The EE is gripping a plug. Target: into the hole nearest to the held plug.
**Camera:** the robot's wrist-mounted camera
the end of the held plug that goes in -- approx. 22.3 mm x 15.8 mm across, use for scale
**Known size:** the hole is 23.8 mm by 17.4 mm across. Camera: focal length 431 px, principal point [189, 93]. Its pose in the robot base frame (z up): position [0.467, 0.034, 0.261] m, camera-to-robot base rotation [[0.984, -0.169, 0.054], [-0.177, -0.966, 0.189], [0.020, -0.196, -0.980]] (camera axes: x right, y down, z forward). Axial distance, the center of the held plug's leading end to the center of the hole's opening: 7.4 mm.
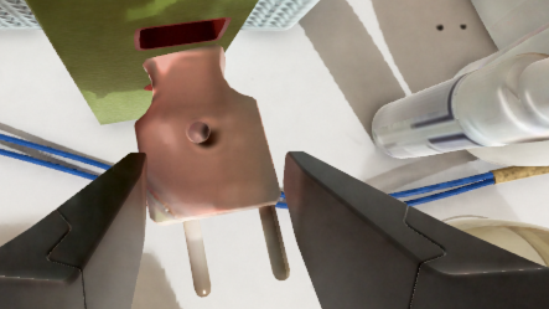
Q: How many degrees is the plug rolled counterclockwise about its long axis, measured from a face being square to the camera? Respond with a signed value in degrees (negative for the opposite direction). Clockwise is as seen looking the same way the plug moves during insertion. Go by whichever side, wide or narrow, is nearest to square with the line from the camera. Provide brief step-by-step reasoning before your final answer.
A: Across its leading end, its midline runs from [146, 68] to [223, 51]
Square to the camera, that would run from [145, 66] to [223, 52]
So it's rolled about 5° counterclockwise
Answer: +5
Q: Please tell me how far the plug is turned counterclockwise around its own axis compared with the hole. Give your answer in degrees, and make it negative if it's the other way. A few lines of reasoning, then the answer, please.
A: Across its leading end, its midline runs from [146, 68] to [223, 51]
Matched to the hole, that would run from [145, 64] to [223, 55]
So it's rolled about 14° counterclockwise
Answer: +14
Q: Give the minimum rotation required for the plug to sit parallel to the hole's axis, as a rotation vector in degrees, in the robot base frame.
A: [10, 0, 1]
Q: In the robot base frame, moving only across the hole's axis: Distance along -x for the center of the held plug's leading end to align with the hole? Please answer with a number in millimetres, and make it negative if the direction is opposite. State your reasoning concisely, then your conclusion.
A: Move right ≈ 0.2 mm, along [1.00, 0.00, 0.06]
Move to the far side ≈ 0.4 mm, along [0.06, 0.00, -1.00]
x: 0.2 × 1.0 + 0.4 × 0.06 = 0.2 mm
Answer: -0.2
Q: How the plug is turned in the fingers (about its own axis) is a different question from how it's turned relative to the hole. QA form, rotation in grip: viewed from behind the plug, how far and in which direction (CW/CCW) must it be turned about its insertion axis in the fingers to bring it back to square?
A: 10° CW
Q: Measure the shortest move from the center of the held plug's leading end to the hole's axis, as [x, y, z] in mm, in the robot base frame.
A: [0.2, 0.0, -0.4]
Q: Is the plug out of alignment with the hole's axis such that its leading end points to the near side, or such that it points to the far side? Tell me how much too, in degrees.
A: far side, 10 degrees
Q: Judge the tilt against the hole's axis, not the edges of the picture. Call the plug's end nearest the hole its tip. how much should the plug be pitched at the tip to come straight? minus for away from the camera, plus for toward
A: +10°
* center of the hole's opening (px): [181, 35]
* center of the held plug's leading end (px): [184, 59]
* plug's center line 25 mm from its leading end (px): [200, 146]
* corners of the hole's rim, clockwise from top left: [139, 29], [227, 18], [216, 39], [139, 50]
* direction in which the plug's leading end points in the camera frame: [-0.17, -0.92, 0.36]
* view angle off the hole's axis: 71 degrees
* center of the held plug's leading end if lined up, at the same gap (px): [185, 59]
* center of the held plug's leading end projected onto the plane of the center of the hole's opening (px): [180, 34]
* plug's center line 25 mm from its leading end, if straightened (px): [201, 148]
